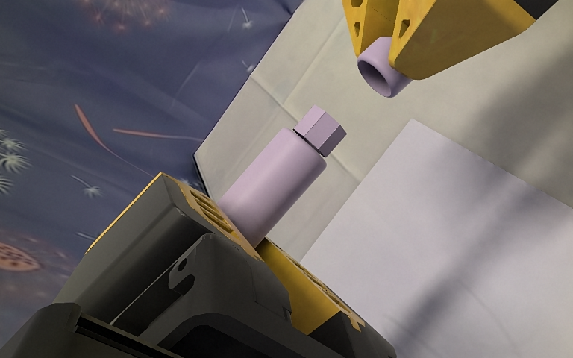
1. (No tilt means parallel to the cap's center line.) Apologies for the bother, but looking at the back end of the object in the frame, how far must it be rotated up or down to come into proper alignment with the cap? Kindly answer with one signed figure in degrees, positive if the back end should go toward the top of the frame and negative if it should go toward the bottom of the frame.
+6°
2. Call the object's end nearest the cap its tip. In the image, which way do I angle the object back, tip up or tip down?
Tip down
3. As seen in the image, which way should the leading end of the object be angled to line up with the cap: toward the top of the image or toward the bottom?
bottom
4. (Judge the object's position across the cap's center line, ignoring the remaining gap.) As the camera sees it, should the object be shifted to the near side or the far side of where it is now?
the far side
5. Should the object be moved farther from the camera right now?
Yes
